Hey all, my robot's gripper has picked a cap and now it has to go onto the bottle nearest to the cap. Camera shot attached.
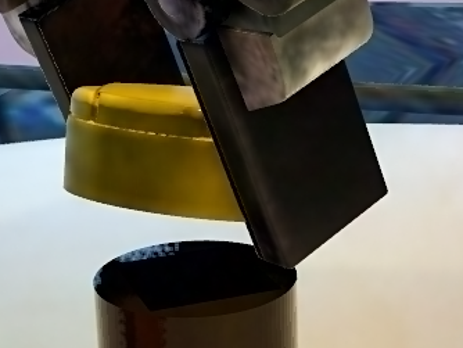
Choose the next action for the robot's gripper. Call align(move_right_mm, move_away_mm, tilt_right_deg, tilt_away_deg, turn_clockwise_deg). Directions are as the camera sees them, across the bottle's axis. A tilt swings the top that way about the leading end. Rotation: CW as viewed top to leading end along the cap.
align(0.6, -3.4, -9, -10, 0)
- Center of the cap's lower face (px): [187, 198]
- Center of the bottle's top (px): [194, 275]
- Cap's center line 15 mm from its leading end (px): [197, 104]
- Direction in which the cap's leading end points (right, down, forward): [-0.11, 0.99, 0.08]
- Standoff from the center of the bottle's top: 11.8 mm
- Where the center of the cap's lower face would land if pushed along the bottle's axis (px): [190, 268]
